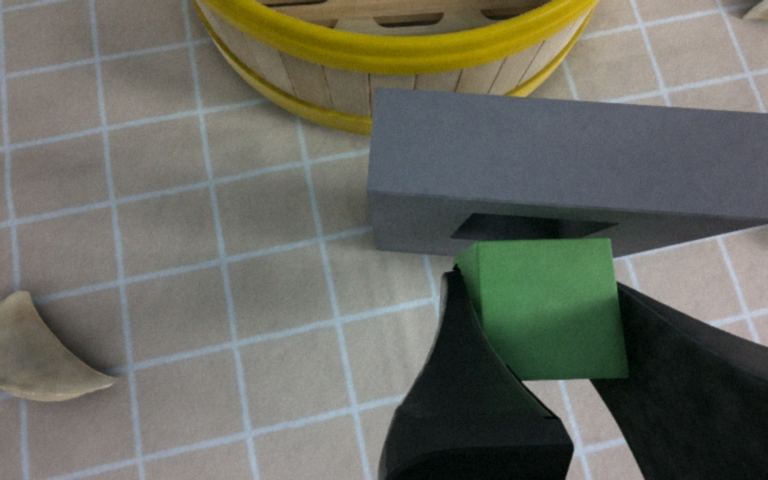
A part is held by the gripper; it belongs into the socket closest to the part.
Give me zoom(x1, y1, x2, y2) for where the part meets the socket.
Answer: zoom(418, 130, 768, 480)
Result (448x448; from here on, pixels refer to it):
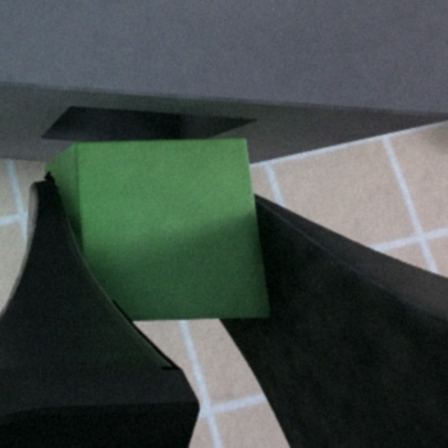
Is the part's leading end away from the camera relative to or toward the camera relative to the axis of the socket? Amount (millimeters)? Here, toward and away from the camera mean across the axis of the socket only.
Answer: toward, 7.1 mm
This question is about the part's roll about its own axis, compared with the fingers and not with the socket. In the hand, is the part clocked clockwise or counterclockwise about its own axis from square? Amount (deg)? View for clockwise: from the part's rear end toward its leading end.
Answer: counterclockwise, 1°
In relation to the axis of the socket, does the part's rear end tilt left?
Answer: no
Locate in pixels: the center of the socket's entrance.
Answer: [132, 130]
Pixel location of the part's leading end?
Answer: [131, 152]
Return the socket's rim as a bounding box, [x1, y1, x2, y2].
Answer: [39, 105, 260, 148]
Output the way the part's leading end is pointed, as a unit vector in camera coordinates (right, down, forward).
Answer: [-0.03, -0.98, 0.19]
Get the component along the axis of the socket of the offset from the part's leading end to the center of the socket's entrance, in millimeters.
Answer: 6.7 mm
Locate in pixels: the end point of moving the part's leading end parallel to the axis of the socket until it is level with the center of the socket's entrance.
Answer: [131, 124]
